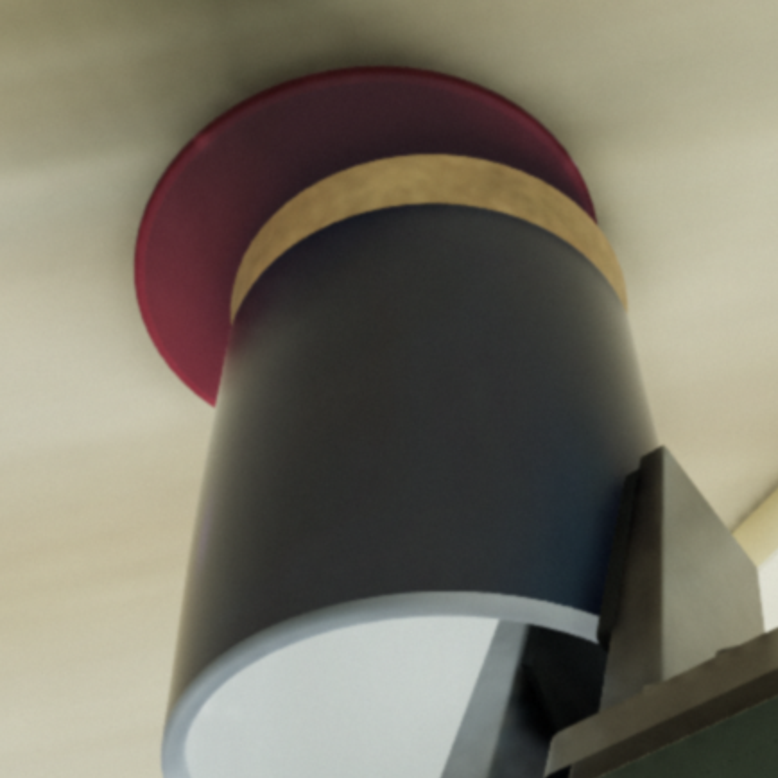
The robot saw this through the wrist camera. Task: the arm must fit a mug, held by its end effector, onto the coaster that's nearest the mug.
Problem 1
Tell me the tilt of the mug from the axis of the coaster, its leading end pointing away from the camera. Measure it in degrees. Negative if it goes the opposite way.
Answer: 1

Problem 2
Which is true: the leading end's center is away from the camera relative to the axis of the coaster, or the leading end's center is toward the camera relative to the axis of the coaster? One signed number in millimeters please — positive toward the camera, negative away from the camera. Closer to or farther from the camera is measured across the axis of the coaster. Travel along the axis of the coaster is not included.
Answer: -7.5

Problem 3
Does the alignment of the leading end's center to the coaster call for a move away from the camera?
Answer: no

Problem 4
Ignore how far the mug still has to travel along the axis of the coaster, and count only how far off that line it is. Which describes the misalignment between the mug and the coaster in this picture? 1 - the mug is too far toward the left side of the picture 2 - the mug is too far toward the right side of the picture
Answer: 2

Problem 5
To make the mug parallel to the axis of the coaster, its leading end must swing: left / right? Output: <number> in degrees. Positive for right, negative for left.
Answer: -6

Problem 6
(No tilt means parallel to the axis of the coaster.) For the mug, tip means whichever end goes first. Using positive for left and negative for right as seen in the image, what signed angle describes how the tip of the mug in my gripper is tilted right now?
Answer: -6°

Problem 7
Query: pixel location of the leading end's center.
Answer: (429, 321)

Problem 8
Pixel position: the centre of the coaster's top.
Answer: (370, 281)

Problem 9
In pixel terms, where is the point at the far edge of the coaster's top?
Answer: (400, 445)

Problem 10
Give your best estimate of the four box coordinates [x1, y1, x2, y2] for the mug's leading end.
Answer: [233, 151, 626, 461]

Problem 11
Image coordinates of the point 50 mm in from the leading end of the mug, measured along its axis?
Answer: (433, 509)

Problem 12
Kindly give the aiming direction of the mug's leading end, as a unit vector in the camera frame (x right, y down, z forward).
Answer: [-0.01, -0.67, 0.75]

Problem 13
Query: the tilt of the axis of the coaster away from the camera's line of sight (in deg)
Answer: 38 degrees

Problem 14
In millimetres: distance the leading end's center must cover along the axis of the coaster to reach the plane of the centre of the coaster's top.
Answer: 5.8 mm

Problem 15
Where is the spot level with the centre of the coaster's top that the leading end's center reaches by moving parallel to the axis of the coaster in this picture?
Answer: (425, 303)
